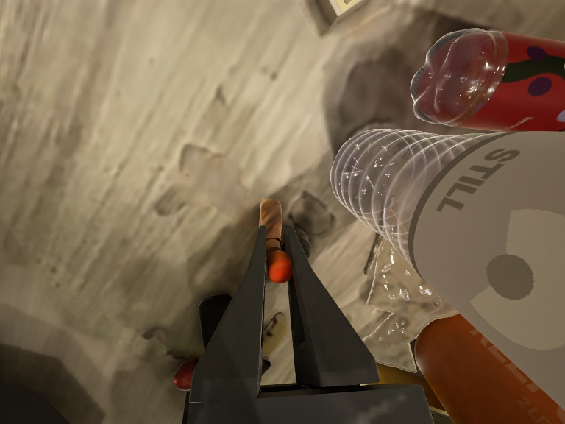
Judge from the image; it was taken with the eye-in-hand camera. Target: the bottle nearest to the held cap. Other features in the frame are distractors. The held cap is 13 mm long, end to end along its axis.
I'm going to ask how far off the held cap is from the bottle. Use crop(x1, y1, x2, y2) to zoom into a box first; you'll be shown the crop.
crop(220, 220, 320, 320)
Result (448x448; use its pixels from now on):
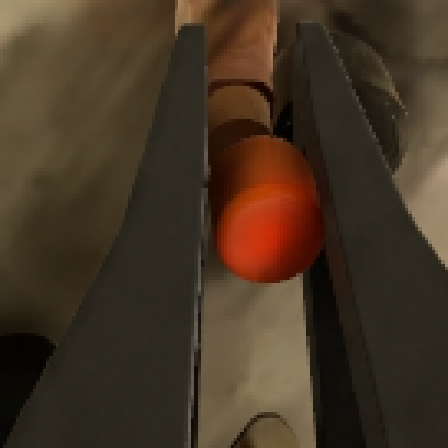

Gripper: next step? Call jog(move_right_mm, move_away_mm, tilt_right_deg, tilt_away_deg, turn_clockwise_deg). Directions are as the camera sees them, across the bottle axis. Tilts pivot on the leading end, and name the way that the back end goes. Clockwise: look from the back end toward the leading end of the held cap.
jog(-1.8, 2.6, -1, 6, 0)

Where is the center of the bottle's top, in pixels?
[240, 149]

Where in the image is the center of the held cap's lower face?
[259, 181]

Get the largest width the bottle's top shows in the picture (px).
71

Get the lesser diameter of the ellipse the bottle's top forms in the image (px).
62

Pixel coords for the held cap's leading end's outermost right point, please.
[312, 173]

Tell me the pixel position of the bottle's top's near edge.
[235, 118]

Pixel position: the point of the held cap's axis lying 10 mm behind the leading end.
[267, 223]

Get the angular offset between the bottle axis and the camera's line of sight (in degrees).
31

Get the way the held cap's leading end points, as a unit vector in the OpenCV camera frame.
[-0.10, -0.24, 0.96]

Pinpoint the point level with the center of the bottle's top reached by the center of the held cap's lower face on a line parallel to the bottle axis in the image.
[251, 130]
